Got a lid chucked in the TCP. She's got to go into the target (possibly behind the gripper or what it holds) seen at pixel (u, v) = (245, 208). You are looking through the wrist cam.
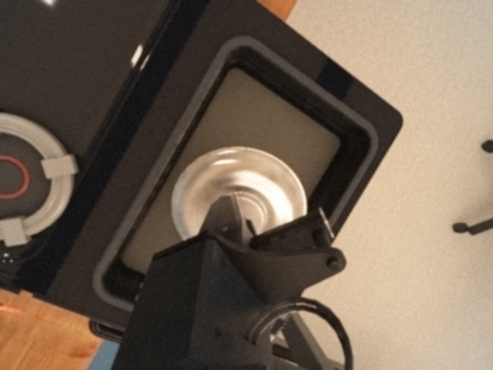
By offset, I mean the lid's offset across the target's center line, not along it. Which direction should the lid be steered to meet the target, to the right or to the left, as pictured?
It should be steered to the right.

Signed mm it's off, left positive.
8.5 mm

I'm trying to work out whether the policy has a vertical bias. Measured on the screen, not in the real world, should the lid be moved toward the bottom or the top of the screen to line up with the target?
Bottom

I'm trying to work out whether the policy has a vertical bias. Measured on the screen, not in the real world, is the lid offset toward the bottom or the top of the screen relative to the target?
Top

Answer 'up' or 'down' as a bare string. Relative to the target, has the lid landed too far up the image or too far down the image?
up

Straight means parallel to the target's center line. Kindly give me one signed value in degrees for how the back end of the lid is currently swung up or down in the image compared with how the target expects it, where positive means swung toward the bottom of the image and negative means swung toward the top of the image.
+14°

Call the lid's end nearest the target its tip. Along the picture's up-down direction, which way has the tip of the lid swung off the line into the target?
Upward

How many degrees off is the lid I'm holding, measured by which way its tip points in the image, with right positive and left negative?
12°

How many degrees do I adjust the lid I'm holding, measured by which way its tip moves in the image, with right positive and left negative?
-12°

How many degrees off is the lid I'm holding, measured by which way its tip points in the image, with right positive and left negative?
12°
